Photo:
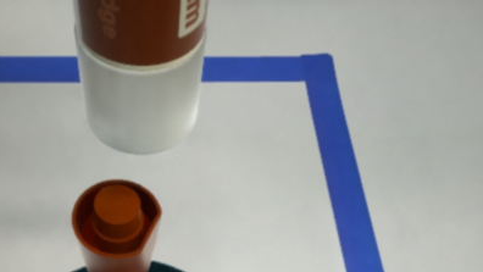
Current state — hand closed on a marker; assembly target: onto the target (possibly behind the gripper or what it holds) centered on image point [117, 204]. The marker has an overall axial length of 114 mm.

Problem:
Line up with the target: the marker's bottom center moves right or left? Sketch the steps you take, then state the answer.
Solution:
Bottom at (140, 111), target at (117, 204)
Gap along the axis ≈ 26.1 mm
Pushed straight on, it lands at (136, 198)
Its miss has a component of 19.3 px right
Scale that way ≈ 5.06 px/mm
Offset = 19.3 / 5.06 = 3.8 mm
Final answer: left
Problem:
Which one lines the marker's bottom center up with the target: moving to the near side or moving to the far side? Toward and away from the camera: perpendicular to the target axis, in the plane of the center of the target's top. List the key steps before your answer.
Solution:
Bottom at (140, 111), target at (117, 204)
Gap along the axis ≈ 26.1 mm
Pushed straight on, it lands at (136, 198)
Its miss has a component of 5.9 px to the far side
Scale that way ≈ 4.31 px/mm
Offset = 5.9 / 4.31 = 1.4 mm
Final answer: near side
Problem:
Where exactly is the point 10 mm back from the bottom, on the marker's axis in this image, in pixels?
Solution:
(140, 62)
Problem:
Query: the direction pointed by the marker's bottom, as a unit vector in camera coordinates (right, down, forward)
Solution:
[-0.05, 0.48, 0.88]
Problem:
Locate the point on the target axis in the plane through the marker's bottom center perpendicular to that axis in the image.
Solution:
(116, 117)
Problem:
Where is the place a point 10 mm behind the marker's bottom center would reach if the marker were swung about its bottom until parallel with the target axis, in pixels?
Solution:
(143, 65)
